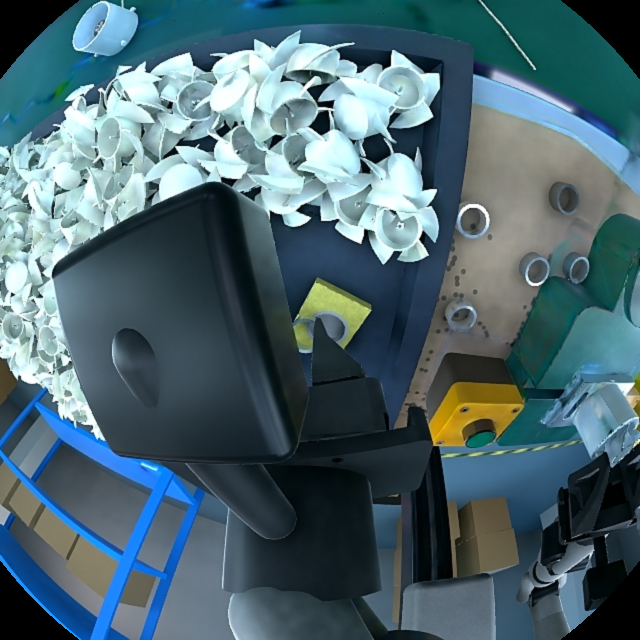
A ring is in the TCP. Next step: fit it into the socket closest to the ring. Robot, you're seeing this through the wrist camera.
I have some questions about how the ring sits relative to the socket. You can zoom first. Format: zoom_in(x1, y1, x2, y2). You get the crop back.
zoom_in(240, 260, 370, 390)
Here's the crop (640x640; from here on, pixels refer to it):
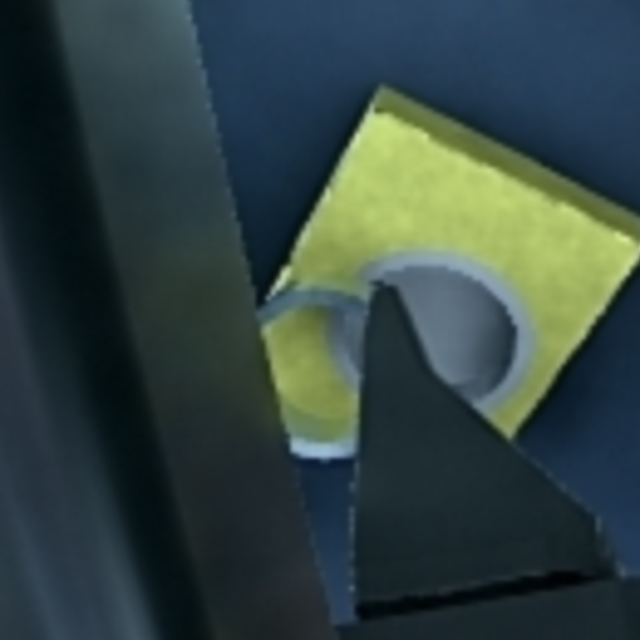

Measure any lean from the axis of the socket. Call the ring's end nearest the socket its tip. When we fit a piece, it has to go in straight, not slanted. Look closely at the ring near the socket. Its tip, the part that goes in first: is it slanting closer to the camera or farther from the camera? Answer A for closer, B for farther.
B

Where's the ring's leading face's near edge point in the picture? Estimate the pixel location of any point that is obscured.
(353, 275)

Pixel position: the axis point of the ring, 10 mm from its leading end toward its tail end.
(321, 372)

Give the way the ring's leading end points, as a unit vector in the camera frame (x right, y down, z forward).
[0.11, -0.20, 0.97]

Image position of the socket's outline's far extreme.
(411, 407)

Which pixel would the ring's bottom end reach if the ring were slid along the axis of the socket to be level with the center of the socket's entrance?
(342, 321)

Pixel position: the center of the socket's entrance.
(429, 340)

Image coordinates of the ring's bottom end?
(332, 354)

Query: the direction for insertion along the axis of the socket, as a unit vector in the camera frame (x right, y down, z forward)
[0.13, -0.52, 0.84]
